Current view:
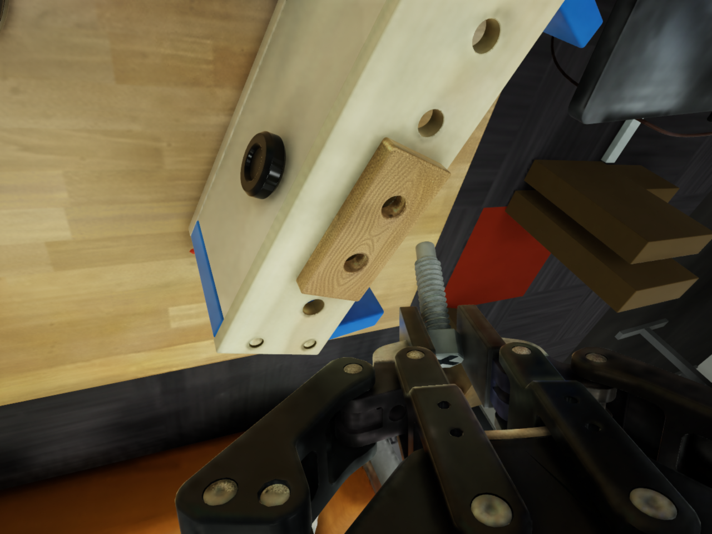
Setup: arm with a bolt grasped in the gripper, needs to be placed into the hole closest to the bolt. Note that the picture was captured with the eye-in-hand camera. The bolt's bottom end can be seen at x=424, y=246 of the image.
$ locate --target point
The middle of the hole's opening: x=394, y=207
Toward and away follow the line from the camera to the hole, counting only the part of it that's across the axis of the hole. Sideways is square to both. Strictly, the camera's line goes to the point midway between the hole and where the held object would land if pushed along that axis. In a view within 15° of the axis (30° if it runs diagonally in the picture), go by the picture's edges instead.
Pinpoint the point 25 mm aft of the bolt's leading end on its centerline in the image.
x=432, y=297
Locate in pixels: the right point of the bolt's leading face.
x=433, y=243
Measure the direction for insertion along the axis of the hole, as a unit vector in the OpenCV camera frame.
[-0.39, -0.65, 0.65]
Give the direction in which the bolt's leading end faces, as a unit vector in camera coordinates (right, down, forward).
[-0.04, -0.86, 0.50]
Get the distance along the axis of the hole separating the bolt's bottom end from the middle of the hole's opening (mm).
29.6
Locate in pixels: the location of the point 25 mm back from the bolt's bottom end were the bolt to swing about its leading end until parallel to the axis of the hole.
x=455, y=284
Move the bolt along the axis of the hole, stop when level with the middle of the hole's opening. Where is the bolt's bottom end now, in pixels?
x=394, y=208
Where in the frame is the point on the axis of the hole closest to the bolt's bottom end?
x=424, y=245
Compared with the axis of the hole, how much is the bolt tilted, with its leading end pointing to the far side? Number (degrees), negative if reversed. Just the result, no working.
-2
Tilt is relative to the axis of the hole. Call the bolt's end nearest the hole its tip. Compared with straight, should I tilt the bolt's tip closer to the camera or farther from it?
Farther from the camera.
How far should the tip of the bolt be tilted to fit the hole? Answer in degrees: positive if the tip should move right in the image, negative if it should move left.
-25°
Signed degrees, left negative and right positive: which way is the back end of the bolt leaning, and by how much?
-25°
